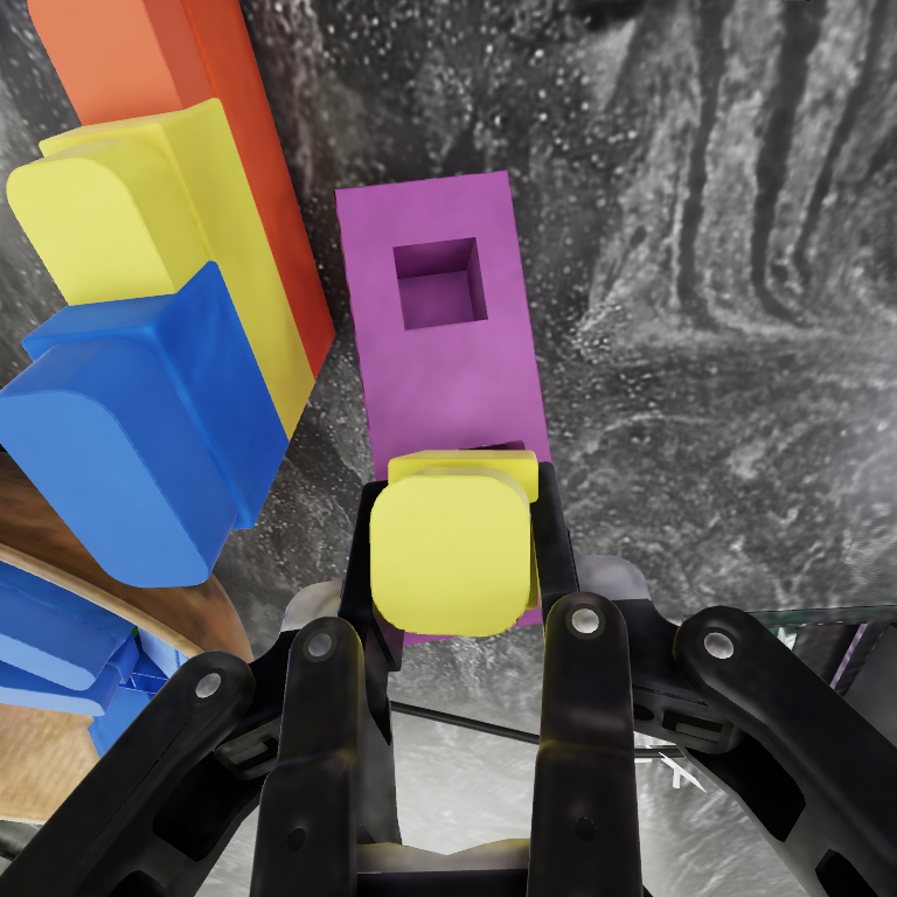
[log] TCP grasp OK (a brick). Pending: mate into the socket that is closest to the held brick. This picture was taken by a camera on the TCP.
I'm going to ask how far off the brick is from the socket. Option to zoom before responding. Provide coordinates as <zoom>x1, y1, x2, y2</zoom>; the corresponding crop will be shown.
<zoom>360, 370, 620, 630</zoom>
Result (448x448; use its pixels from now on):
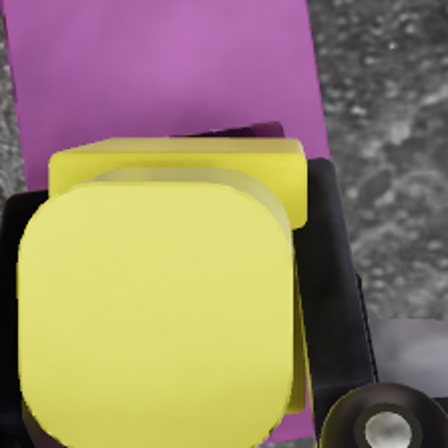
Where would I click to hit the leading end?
[202, 237]
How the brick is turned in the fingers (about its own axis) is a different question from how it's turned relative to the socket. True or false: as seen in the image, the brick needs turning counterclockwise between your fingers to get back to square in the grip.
True
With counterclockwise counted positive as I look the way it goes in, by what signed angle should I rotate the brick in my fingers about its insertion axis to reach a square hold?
7.1°
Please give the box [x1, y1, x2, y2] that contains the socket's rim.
[79, 119, 313, 357]
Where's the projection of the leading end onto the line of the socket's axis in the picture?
[201, 240]
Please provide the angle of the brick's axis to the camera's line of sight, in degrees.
9.8°
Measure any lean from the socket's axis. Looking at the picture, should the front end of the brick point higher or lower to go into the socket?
lower
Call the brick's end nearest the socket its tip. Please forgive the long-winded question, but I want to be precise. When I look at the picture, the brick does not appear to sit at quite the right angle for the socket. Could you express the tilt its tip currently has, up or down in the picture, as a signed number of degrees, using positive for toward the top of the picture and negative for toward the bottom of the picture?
+4.1°
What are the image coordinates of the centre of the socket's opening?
[196, 237]
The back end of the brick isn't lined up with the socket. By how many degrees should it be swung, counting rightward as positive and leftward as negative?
+11.5°
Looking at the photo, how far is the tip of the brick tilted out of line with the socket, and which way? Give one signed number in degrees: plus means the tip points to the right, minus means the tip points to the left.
11.5°
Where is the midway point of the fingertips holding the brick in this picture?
[175, 223]
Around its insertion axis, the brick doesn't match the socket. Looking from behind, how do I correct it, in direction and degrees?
Counter-clockwise by 8.4°
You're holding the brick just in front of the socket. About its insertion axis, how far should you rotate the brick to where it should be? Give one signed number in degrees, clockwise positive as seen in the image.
-8.4°
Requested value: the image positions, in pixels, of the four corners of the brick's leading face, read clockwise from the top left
[104, 137], [302, 138], [301, 338], [105, 332]
